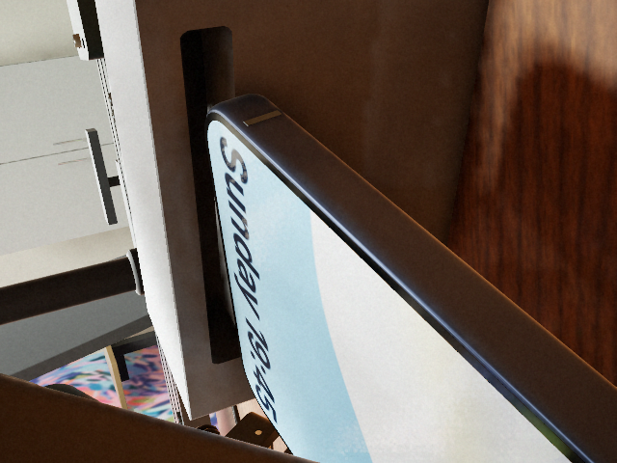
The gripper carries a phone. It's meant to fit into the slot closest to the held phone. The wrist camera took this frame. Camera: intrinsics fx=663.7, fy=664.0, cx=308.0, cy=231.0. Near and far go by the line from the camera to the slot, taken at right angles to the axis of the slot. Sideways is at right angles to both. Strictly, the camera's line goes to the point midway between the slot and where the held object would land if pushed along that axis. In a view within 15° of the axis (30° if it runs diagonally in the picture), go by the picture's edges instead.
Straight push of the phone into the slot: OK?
Not yet. Tilt the phone's tail end 5.6° left and 4.3° towards the camera, pivoting on its leading end. Roll it 4.7° clockwise, as seen from its tail end. Shift the phone 6.0 mm towards the camera. Then guide it straight in.
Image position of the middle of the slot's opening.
(220, 222)
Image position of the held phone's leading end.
(241, 255)
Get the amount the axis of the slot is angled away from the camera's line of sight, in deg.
38.0
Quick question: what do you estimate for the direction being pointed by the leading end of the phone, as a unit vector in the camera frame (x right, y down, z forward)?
[-0.52, -0.53, 0.67]
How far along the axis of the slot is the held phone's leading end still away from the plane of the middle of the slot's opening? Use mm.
4.6 mm
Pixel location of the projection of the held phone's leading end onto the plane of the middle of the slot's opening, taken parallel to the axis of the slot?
(233, 242)
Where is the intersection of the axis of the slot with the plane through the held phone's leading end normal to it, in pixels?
(228, 235)
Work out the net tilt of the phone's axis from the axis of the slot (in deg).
7.0
